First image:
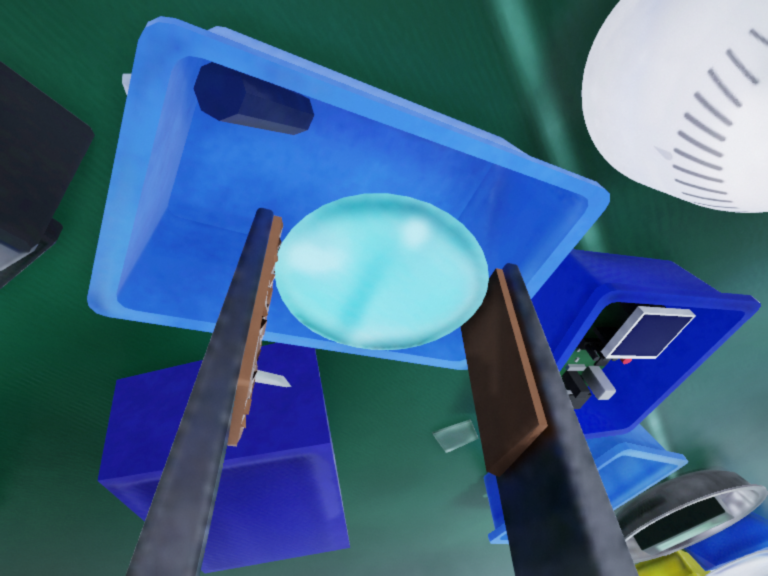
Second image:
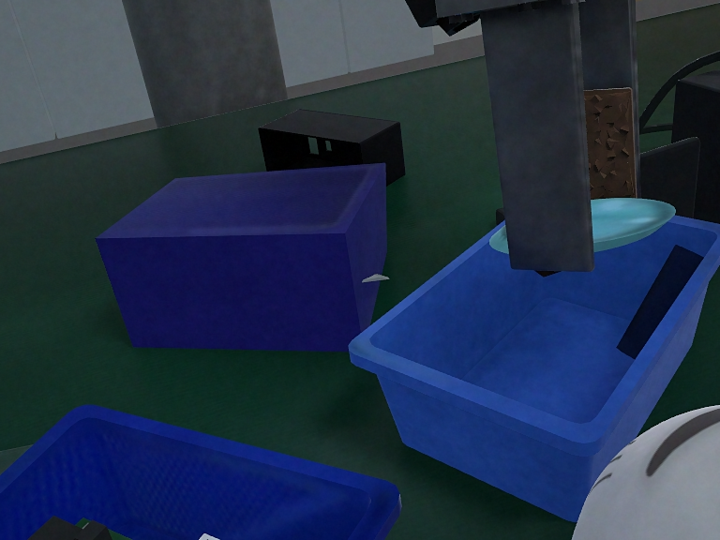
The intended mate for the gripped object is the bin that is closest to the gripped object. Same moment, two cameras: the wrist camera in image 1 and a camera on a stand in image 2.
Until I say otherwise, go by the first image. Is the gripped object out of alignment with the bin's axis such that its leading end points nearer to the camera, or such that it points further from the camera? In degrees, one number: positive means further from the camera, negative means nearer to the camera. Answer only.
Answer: -3.1
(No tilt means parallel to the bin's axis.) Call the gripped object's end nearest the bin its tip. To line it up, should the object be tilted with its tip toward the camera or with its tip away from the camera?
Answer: Tilt it 3.1° with its tip away from the camera.
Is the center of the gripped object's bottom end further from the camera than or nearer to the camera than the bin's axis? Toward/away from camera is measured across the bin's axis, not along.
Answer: nearer
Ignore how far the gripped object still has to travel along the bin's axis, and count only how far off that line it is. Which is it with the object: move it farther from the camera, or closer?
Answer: Move it farther from the camera, 5.2 mm.
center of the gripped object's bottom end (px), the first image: (380, 285)
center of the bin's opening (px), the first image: (368, 250)
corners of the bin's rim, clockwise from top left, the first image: (175, 22), (594, 202), (463, 362), (116, 305)
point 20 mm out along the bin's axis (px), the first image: (382, 292)
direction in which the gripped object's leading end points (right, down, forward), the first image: [-0.04, -0.74, 0.67]
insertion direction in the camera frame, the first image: [-0.23, -0.65, 0.72]
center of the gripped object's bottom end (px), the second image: (574, 231)
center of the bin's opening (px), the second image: (560, 286)
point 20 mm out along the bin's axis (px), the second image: (560, 239)
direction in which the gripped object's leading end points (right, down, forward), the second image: [0.18, 0.94, 0.29]
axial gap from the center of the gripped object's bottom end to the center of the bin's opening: 22.5 mm
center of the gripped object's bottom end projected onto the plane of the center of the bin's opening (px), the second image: (573, 284)
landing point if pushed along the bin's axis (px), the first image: (364, 238)
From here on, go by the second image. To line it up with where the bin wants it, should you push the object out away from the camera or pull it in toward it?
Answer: Pull in
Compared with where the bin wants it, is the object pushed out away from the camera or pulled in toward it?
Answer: Pushed out
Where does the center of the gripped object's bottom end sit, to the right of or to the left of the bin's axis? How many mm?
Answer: right, 5.0 mm
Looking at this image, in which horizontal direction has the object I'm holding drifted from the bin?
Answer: To the right.
